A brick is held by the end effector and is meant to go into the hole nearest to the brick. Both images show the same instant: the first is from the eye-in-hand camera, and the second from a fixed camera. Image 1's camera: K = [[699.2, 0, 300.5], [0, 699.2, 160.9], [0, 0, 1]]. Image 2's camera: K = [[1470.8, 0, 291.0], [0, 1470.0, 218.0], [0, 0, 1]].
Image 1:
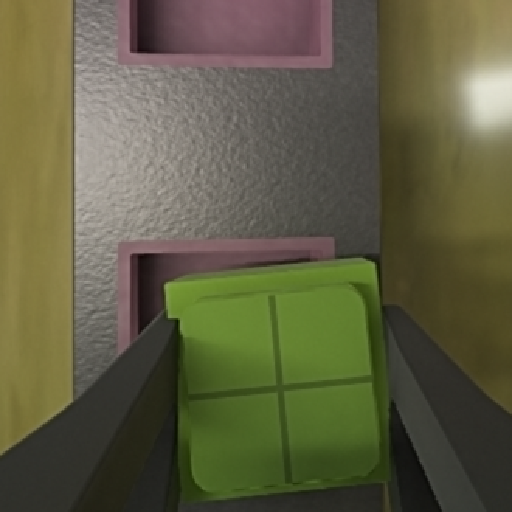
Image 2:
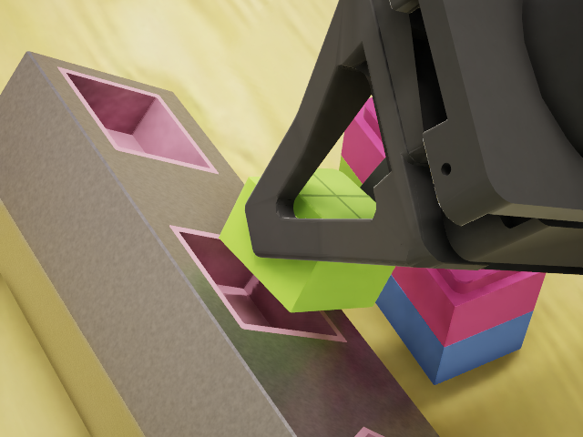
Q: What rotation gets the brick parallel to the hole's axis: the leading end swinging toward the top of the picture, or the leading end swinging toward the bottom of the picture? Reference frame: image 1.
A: Up
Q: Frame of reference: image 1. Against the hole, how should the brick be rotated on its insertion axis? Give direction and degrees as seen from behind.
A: Clockwise 5°
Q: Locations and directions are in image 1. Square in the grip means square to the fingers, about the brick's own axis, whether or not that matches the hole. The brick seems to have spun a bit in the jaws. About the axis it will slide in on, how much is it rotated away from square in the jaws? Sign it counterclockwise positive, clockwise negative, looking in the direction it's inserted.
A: 5°
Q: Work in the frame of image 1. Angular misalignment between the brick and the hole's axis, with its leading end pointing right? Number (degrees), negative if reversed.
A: 7
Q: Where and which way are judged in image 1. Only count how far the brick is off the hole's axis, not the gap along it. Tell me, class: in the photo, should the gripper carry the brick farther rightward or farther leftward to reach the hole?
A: It should carry it farther leftward.
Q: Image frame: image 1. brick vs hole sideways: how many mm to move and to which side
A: 9.1 mm, left
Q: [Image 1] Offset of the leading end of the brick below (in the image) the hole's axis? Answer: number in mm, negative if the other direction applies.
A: 0.5
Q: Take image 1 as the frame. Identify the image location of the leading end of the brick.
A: x=282, y=357
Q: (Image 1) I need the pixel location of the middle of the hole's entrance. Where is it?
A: x=228, y=347
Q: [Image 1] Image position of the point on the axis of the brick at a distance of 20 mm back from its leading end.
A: x=280, y=381
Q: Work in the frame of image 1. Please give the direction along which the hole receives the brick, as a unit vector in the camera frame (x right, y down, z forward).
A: [-0.14, 0.03, 0.99]
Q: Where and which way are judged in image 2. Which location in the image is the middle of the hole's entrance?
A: x=258, y=284
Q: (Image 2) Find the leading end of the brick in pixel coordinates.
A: x=296, y=272
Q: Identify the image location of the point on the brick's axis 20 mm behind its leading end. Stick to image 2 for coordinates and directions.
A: x=329, y=209
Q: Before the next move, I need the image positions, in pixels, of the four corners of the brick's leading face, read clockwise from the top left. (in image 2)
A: x=217, y=237, x=301, y=235, x=373, y=306, x=290, y=312
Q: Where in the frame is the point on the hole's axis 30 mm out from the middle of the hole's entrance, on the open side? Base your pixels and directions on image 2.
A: x=322, y=195
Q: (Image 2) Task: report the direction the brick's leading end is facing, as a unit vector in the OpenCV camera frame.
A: [-0.42, 0.81, 0.40]
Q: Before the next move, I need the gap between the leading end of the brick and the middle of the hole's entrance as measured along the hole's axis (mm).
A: 6.0 mm
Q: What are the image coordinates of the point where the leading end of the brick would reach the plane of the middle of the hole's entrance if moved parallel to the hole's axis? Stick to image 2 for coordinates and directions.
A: x=283, y=289
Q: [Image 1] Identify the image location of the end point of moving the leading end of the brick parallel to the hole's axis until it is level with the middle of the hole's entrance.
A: x=278, y=349
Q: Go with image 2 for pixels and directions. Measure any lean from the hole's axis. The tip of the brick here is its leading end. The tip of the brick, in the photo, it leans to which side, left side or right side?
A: right
